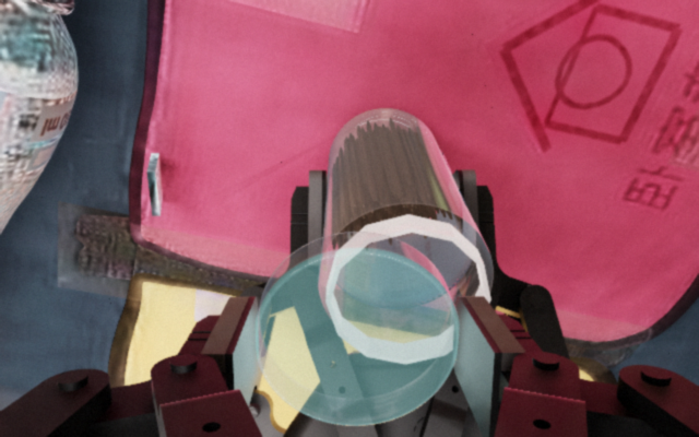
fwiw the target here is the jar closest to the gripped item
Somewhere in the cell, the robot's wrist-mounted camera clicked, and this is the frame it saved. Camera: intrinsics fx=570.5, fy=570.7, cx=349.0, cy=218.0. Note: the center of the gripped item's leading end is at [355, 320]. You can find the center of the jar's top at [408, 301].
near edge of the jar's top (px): [402, 229]
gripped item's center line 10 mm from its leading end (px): [357, 340]
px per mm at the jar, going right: 3.4
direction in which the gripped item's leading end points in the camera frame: [-0.02, -0.36, 0.93]
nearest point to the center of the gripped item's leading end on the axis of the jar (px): [411, 317]
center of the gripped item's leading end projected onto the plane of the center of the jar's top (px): [355, 304]
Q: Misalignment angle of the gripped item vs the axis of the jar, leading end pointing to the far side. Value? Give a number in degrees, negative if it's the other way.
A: 6
